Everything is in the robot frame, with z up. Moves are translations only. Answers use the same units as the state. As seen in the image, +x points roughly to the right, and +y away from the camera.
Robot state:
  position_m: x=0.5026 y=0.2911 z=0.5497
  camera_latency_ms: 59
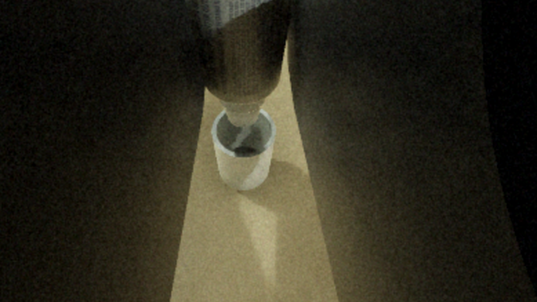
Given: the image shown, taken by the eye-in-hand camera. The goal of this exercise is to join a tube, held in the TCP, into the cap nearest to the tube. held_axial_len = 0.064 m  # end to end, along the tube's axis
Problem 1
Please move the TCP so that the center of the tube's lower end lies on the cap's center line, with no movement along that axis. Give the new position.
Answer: x=0.5028 y=0.2893 z=0.5497
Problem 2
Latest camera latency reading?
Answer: 59 ms
